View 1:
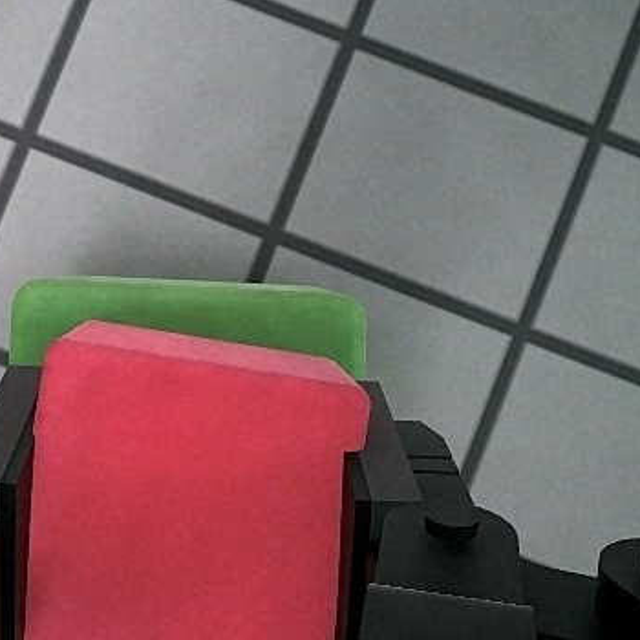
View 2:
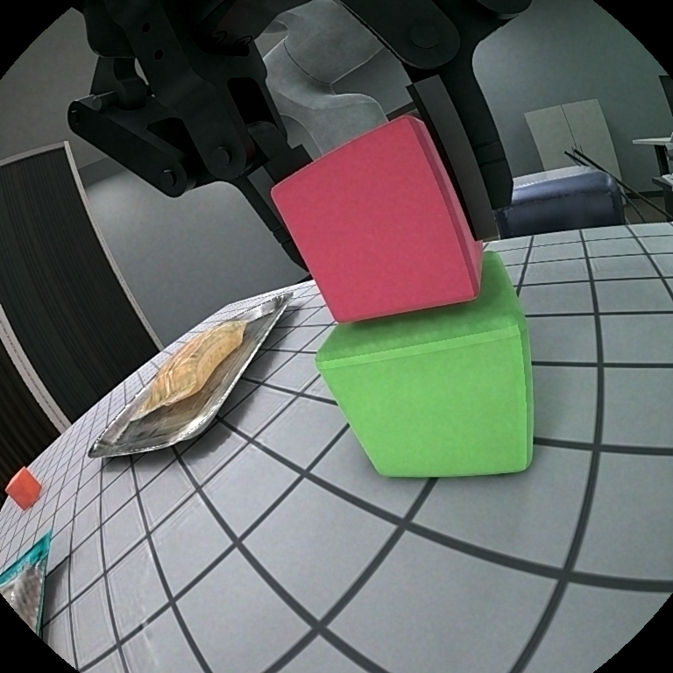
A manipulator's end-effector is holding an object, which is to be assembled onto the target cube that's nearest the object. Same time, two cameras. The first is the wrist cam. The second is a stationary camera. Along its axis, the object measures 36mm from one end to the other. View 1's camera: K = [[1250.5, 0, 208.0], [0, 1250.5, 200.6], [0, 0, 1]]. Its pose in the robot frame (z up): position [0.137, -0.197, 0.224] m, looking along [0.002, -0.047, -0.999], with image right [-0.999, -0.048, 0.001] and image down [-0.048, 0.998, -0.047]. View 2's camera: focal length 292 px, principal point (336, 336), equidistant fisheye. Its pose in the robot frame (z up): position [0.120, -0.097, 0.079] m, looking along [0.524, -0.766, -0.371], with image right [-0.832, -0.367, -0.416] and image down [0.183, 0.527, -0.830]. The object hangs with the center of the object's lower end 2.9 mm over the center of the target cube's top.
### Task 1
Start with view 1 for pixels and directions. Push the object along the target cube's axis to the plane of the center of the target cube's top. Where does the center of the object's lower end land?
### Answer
(189, 467)
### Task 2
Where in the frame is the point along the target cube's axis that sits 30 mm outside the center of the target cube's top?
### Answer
(175, 508)
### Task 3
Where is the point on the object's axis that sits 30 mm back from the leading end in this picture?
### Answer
(184, 520)
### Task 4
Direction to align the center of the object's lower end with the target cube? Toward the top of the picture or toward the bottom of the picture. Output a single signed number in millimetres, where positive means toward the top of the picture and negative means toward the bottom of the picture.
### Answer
0.3
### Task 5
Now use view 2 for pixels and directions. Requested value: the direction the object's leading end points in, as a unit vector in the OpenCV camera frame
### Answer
[0.42, 0.82, 0.38]
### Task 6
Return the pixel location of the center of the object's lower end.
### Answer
(418, 281)
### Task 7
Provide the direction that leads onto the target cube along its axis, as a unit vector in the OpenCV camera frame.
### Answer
[0.42, 0.83, 0.37]
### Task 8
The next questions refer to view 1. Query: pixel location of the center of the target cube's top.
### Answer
(181, 464)
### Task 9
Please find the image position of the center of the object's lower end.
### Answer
(189, 471)
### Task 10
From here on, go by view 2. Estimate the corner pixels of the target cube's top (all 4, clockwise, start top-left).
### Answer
(365, 282), (494, 246), (521, 313), (309, 355)
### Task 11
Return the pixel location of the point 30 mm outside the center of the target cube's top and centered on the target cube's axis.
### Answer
(374, 185)
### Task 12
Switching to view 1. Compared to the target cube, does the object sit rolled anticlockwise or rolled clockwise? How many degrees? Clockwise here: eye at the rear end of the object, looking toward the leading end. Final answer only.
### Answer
clockwise, 6 degrees
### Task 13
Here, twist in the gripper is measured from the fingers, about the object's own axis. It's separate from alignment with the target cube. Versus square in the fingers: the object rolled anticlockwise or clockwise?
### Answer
clockwise
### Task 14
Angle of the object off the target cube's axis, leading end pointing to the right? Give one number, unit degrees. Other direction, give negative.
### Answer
0
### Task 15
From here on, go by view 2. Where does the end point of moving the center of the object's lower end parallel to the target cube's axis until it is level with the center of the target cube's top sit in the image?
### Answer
(422, 291)
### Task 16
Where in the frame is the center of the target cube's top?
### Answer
(418, 291)
